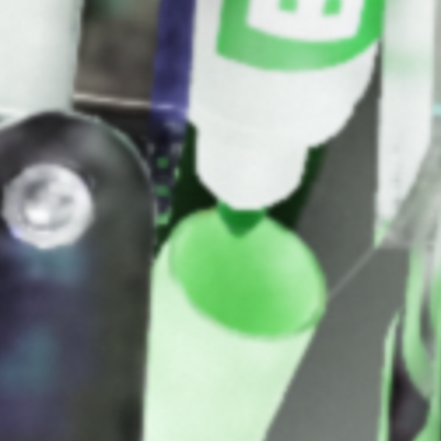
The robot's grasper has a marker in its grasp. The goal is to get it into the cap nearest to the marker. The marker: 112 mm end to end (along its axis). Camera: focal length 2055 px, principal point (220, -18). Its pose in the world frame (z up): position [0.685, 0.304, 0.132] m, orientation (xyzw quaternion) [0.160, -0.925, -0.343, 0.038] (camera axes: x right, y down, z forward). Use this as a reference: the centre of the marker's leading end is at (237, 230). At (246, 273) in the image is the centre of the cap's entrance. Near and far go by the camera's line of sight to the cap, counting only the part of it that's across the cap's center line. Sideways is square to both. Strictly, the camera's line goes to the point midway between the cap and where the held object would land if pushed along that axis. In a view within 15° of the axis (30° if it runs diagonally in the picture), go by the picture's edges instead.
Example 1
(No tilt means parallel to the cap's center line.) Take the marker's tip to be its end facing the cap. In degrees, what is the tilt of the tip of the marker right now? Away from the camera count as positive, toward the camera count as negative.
+8°
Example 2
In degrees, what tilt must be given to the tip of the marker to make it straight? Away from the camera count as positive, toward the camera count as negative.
-8°
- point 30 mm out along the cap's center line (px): (370, 38)
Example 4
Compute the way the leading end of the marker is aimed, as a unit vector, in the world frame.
[-0.22, 0.97, -0.06]
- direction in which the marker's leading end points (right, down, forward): [-0.10, 0.71, 0.69]
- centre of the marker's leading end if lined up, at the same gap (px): (258, 251)
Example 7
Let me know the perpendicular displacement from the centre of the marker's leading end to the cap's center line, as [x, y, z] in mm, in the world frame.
[-2.0, 0.0, 1.8]
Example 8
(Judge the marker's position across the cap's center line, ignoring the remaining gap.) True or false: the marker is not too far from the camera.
False
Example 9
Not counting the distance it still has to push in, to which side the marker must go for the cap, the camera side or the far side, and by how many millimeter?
To the camera side, 1 mm.
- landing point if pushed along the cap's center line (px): (226, 252)
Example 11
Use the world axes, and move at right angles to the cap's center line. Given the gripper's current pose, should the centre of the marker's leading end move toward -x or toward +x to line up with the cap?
-x
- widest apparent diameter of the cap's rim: 154 px
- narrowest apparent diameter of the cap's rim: 110 px
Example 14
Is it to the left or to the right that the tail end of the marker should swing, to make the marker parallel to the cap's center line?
right
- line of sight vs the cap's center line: 45°
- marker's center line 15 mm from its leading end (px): (257, 117)
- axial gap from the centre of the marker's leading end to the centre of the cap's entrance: 3 mm
